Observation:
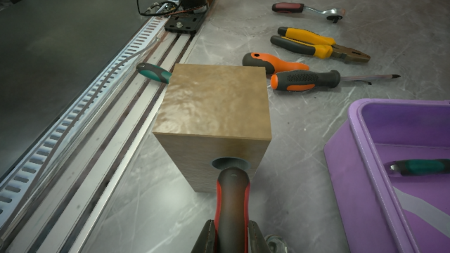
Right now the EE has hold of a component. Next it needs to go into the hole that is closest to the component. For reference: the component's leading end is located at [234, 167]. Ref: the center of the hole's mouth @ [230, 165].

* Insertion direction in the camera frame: [0.06, -0.84, 0.54]
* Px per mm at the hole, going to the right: 1.6
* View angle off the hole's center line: 70°
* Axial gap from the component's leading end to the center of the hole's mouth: 0.9 mm
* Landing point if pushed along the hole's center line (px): [234, 166]
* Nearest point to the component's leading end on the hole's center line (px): [230, 166]
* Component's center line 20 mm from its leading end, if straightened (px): [232, 203]

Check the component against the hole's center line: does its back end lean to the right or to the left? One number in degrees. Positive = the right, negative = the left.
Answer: 0

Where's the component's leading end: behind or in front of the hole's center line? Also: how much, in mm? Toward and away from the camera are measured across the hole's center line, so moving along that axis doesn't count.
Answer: 2.3 mm behind

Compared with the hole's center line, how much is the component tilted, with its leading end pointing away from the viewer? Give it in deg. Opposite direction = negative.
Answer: -6

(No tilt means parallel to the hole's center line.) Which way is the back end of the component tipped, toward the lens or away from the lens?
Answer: Away from the lens
